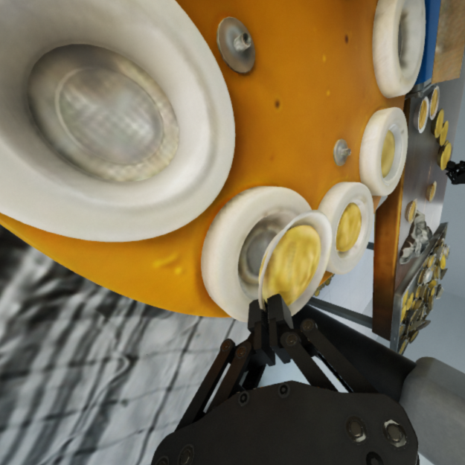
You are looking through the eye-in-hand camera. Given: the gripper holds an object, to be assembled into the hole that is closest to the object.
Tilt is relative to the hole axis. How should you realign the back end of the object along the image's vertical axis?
Tilt it up

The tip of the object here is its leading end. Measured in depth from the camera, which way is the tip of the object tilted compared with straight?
Toward the camera

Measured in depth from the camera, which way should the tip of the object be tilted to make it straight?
Away from the camera

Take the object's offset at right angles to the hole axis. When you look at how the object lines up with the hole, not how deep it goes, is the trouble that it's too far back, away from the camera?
No

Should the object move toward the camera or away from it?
away
